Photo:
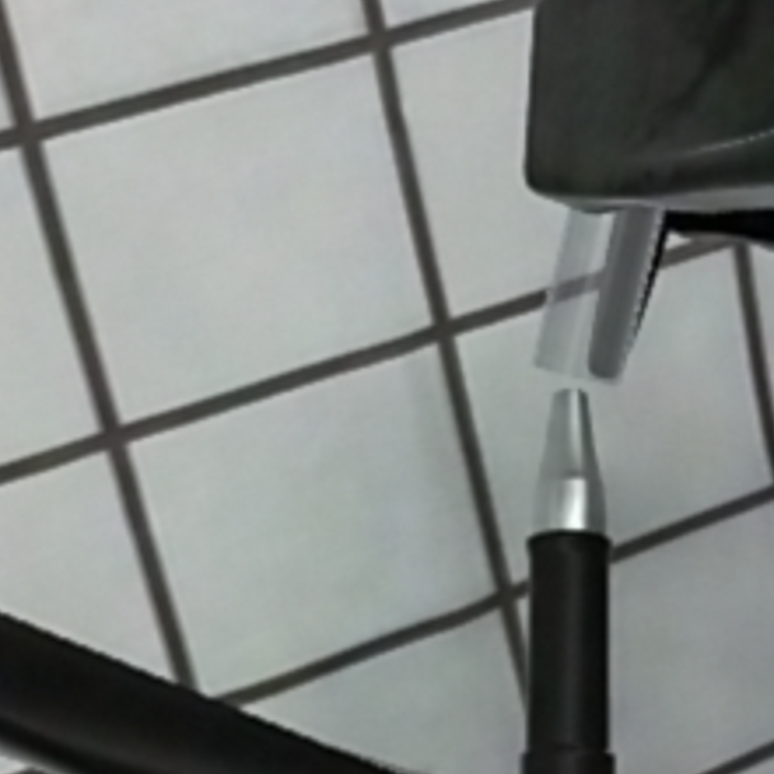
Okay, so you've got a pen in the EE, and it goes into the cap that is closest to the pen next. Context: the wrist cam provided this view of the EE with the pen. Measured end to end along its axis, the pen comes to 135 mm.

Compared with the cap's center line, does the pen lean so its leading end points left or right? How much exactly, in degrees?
13 degrees left
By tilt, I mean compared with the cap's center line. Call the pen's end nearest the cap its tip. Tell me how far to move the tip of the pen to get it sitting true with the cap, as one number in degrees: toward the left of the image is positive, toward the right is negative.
-13°
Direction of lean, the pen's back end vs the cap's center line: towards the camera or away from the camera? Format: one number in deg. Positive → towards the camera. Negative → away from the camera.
20
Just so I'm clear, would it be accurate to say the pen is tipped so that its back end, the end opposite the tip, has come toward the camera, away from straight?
Yes
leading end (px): (569, 392)
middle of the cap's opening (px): (575, 376)
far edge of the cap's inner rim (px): (575, 376)
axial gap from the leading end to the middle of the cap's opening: 1.6 mm
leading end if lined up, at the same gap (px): (572, 391)
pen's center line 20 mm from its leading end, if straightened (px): (523, 583)
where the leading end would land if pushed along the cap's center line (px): (573, 377)
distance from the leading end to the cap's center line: 8.2 mm
